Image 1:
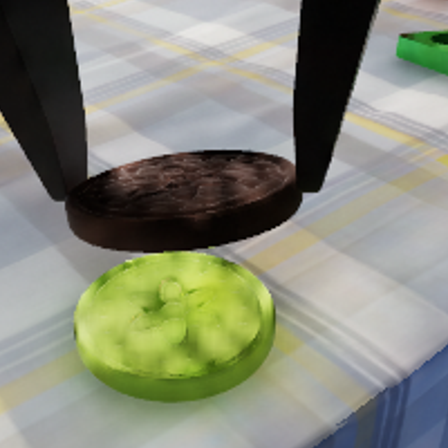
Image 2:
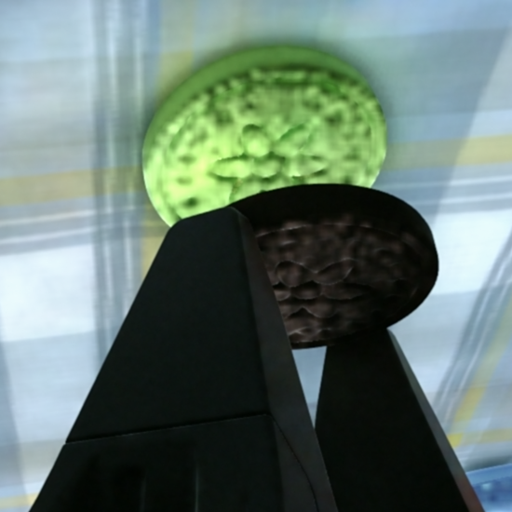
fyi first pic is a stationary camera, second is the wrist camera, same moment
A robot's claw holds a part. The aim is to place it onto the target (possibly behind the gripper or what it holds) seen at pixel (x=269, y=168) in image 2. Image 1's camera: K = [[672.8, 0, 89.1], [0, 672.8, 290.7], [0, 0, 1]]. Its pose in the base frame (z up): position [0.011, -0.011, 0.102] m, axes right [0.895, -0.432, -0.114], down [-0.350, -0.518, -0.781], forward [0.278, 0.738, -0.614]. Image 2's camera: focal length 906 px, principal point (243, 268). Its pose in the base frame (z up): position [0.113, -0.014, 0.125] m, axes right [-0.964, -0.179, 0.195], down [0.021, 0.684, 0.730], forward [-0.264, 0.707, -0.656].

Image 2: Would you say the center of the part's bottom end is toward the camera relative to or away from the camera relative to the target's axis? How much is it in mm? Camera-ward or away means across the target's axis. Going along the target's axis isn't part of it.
3.7 mm toward
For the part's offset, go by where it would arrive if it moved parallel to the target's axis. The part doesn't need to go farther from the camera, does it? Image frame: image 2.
Yes, it does.
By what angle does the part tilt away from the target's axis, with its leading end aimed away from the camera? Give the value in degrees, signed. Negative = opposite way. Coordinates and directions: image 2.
-11
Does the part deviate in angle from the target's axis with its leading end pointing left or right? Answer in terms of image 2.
right
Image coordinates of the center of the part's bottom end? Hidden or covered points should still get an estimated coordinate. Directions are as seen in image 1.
(181, 212)
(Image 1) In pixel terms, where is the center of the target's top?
(172, 308)
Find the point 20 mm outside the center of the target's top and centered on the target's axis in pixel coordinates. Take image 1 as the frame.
(168, 231)
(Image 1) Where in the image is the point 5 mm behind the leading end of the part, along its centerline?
(178, 187)
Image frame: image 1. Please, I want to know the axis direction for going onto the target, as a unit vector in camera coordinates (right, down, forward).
[0.11, 0.78, 0.61]
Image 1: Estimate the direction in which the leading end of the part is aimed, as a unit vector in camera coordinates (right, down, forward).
[0.17, 0.89, 0.43]
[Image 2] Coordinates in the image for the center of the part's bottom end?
(303, 258)
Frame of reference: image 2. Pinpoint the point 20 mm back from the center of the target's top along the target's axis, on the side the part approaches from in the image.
(295, 248)
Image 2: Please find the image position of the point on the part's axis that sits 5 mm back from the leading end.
(308, 286)
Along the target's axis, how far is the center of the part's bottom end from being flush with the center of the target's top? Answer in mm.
25.8 mm
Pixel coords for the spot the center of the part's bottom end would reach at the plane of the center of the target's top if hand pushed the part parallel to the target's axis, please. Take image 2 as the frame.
(268, 152)
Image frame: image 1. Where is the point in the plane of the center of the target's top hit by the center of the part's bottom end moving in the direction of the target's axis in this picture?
(185, 315)
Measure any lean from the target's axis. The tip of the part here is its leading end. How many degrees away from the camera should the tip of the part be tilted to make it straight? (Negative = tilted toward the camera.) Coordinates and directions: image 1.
12°
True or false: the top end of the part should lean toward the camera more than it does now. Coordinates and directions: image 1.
True
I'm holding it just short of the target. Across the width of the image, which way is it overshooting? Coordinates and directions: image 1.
To the right.
